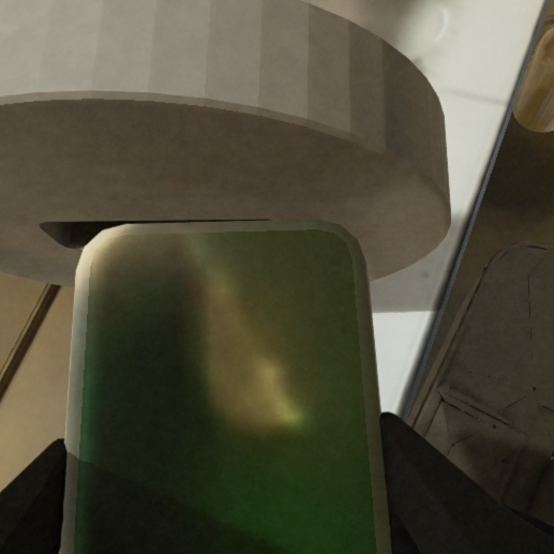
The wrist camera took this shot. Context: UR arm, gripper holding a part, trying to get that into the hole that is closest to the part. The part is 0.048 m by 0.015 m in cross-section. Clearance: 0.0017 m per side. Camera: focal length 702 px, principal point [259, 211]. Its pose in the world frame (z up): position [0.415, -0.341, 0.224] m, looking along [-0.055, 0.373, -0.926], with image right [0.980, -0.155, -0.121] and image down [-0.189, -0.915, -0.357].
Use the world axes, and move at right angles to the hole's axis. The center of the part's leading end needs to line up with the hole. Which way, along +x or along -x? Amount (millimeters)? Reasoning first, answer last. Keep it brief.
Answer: Move right ≈ -10.6 mm, along [0.96, -0.18, -0.23]
Move to the far side ≈ 25.6 mm, along [-0.23, 0.04, -0.97]
x: -10.6 × 0.96 + 25.6 × -0.23 = -16.1 mm
So: -x, 16.1 mm

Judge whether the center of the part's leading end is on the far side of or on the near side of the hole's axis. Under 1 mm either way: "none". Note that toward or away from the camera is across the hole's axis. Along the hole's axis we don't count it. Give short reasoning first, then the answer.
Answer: Leading end at [222, 230], hole at [166, 235]
Gap along the axis ≈ 7.0 mm
Pushed straight in, it lands at [224, 193]
Its miss has a component of 45.4 px to the near side
Scale that way ≈ 1.77 px/mm
Offset = 45.4 / 1.77 = 25.6 mm
So: near side

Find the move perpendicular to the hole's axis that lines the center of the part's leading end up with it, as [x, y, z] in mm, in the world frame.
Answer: [-15.9, 3.0, -22.5]

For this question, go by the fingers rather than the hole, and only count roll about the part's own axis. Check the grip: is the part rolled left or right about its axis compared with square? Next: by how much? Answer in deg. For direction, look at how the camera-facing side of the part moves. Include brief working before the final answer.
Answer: Across its leading end, its midline runs from [105, 233] to [339, 227]
Square in the fingers, that would run from [104, 232] to [339, 228]
So it's rolled about 1° left
So: left, 1°

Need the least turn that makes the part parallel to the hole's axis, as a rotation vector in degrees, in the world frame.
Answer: [0, 0, -4]

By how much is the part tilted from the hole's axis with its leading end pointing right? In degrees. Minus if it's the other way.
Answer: -4

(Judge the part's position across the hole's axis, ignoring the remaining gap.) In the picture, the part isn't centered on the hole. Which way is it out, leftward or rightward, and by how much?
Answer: Rightward, 10.6 mm

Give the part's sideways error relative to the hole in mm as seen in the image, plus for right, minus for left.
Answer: +10.6 mm

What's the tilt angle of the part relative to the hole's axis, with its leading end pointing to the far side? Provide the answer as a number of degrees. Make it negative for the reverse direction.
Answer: 1

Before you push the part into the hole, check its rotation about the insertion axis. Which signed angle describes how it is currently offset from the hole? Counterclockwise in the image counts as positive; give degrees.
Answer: -7°

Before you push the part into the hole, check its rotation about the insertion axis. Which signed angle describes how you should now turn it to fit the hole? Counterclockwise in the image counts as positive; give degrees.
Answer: +7°

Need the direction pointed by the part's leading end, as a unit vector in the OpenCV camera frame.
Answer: [-0.03, -0.93, 0.37]

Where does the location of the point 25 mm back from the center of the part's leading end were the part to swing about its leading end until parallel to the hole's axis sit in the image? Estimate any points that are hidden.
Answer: [215, 376]

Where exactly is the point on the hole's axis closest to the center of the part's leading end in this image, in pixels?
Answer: [164, 267]
